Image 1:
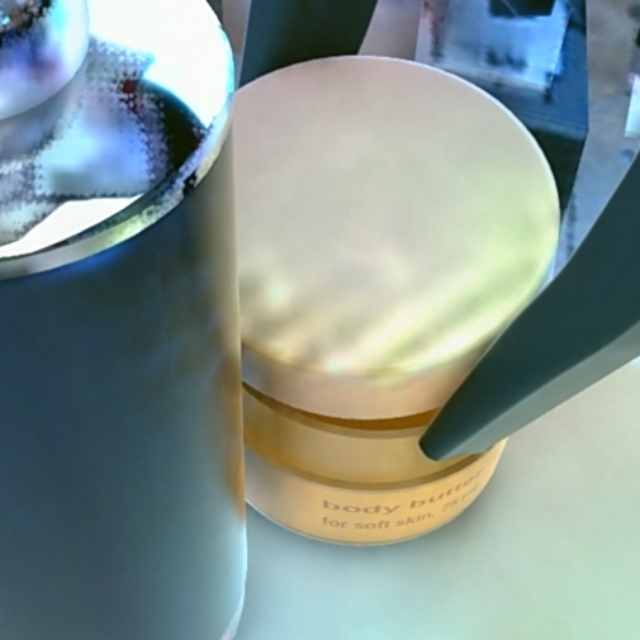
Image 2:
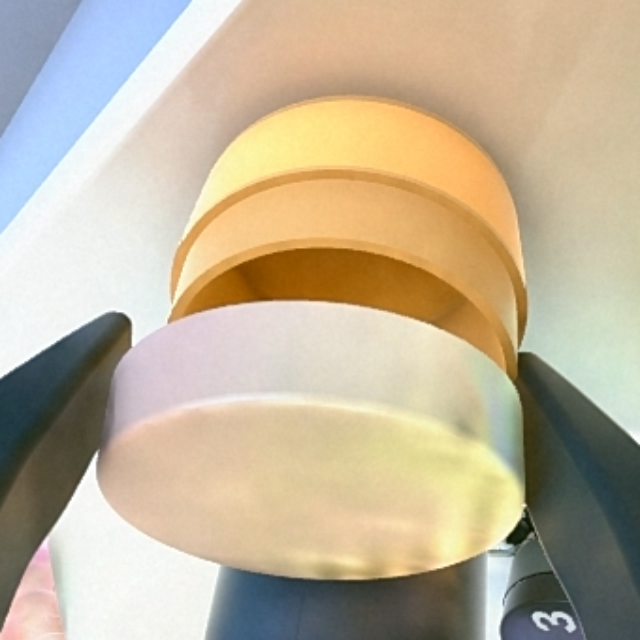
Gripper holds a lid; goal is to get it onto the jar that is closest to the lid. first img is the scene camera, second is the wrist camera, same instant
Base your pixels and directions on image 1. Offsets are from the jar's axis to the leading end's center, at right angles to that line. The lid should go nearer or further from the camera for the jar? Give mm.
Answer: Nearer, 2.7 mm.

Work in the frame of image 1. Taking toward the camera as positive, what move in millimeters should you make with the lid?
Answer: 2.7 mm

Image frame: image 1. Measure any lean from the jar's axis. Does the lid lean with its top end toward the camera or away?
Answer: toward

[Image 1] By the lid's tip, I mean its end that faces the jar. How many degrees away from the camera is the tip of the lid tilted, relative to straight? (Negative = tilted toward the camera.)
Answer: 8.9°

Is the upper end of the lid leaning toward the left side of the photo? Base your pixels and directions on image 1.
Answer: Yes

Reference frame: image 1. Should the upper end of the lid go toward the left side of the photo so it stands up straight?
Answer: No

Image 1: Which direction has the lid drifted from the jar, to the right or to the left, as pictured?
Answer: It has drifted to the left.
